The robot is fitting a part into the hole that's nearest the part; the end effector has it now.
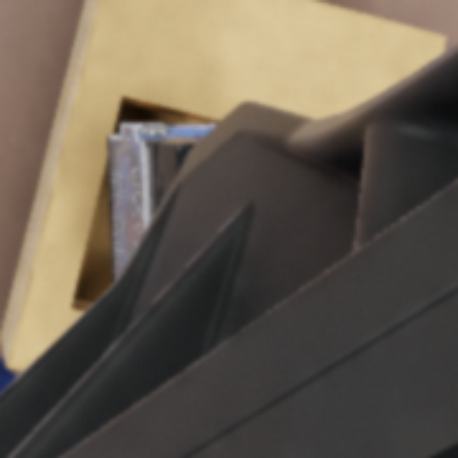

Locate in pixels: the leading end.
[186, 218]

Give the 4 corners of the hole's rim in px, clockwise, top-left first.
[122, 96], [280, 135], [236, 342], [70, 308]

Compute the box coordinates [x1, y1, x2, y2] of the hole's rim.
[70, 96, 280, 342]

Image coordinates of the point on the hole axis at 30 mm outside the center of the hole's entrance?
[218, 233]

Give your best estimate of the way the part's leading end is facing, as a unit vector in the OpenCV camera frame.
[-0.34, 0.10, 0.94]

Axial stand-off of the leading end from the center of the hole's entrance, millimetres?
Hard to tell when looking along the axis: probably 0 to 16 mm. A side view would help.

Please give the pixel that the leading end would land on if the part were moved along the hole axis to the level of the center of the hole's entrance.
[179, 216]

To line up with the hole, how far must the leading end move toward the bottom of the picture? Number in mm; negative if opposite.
+0.5

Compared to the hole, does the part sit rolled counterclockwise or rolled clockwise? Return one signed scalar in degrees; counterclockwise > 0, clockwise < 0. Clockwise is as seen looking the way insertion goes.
+16

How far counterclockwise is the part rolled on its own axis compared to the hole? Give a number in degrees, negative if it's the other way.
+16

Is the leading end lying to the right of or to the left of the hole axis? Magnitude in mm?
Right, 0.1 mm

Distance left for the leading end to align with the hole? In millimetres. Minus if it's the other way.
+0.1

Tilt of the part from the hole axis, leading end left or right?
Left
